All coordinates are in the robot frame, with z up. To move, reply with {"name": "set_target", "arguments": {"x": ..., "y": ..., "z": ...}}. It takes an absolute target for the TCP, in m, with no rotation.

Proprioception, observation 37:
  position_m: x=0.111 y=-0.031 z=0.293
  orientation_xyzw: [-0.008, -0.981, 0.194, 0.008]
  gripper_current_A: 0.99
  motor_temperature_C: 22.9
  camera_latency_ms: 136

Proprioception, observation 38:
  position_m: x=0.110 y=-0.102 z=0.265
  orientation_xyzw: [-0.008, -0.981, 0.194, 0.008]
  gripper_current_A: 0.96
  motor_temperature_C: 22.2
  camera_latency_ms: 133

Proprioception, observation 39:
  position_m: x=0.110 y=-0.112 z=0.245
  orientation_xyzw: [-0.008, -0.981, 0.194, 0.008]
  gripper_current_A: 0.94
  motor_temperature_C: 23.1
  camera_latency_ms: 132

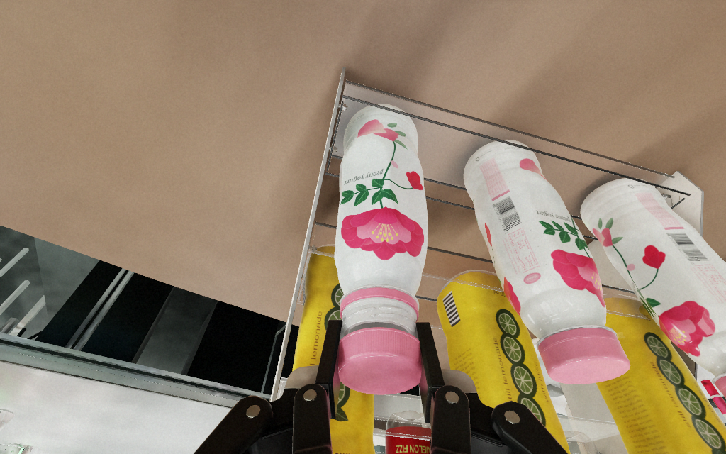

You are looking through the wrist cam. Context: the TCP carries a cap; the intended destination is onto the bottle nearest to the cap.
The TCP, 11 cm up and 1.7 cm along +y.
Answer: {"name": "set_target", "arguments": {"x": 0.110, "y": -0.095, "z": 0.355}}

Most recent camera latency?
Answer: 132 ms

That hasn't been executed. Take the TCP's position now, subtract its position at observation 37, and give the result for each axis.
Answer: x=-0.001 y=-0.081 z=-0.048

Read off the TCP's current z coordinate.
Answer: 0.245 m
